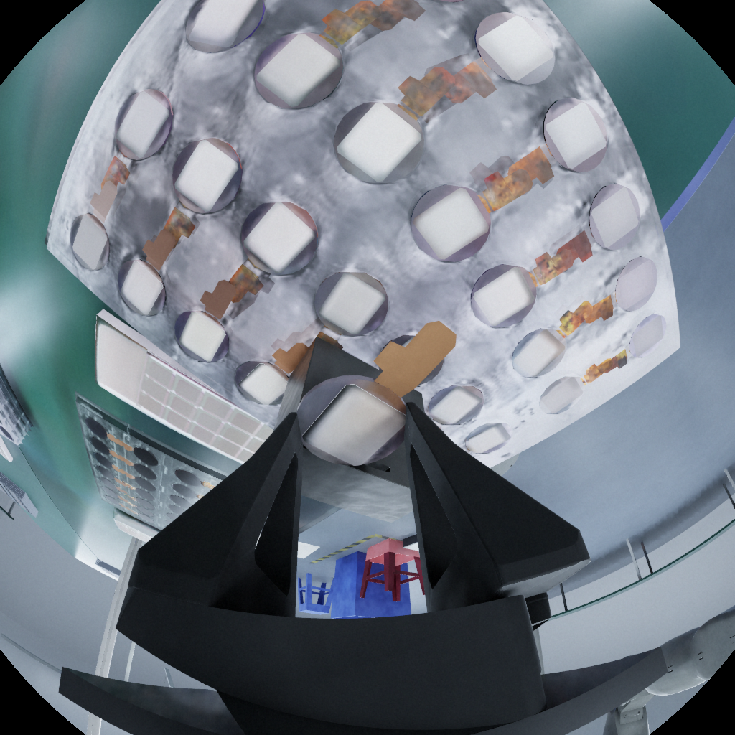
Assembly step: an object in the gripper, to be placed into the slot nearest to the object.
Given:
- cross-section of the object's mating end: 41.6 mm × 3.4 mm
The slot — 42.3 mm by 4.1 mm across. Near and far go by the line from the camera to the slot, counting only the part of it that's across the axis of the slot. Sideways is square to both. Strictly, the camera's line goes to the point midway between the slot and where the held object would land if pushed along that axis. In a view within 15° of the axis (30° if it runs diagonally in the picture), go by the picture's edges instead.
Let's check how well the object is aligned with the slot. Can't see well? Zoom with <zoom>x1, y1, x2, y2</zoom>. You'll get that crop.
<zoom>210, 170, 610, 570</zoom>
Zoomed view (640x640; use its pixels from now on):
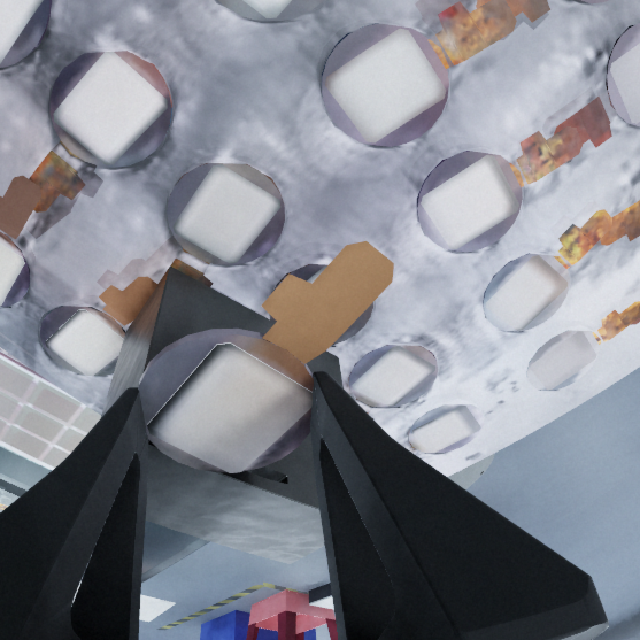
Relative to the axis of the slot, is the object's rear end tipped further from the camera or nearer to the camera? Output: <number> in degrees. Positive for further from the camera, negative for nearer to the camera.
+7
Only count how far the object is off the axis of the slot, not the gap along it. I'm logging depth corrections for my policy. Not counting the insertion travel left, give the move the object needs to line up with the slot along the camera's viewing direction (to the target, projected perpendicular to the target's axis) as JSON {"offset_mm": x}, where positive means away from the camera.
{"offset_mm": 20}
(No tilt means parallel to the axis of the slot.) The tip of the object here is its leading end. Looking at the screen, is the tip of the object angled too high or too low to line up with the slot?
Too low
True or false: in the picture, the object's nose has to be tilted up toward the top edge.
True
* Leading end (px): (180, 460)
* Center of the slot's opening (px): (228, 458)
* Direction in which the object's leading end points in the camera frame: [-0.58, 0.70, 0.41]
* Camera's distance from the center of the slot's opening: 14.8 cm
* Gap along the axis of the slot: 7 mm
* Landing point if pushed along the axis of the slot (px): (168, 471)
